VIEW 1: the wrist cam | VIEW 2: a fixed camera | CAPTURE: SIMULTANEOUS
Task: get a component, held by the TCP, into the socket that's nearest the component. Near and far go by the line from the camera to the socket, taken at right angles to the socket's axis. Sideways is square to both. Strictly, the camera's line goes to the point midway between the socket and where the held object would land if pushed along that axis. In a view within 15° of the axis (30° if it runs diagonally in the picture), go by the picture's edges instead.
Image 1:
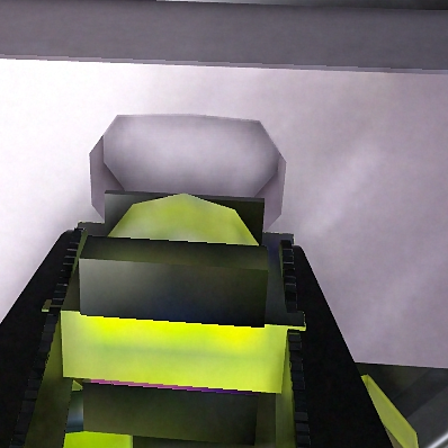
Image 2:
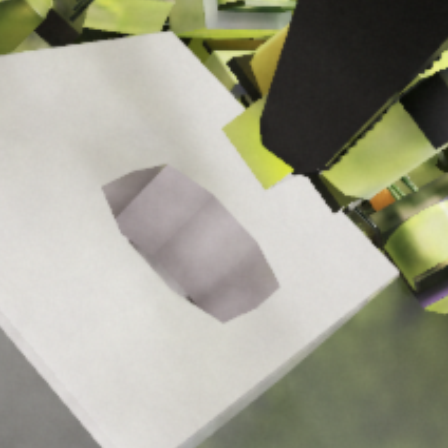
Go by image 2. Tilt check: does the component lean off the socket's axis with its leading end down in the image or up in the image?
up
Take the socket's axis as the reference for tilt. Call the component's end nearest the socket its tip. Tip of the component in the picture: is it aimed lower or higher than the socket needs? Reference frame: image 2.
higher
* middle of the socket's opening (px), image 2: (193, 238)
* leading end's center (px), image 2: (283, 144)
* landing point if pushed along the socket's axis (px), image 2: (189, 237)
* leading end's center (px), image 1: (183, 256)
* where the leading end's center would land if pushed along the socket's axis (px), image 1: (190, 186)
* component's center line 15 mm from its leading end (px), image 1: (173, 330)
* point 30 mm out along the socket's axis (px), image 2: (387, 47)
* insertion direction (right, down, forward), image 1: [0.10, -0.52, 0.85]
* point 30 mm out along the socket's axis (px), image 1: (168, 342)
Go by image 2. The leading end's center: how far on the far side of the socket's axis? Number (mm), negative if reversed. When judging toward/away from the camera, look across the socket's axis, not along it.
-0.6
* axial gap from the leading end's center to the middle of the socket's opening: 15.3 mm
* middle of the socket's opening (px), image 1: (186, 184)
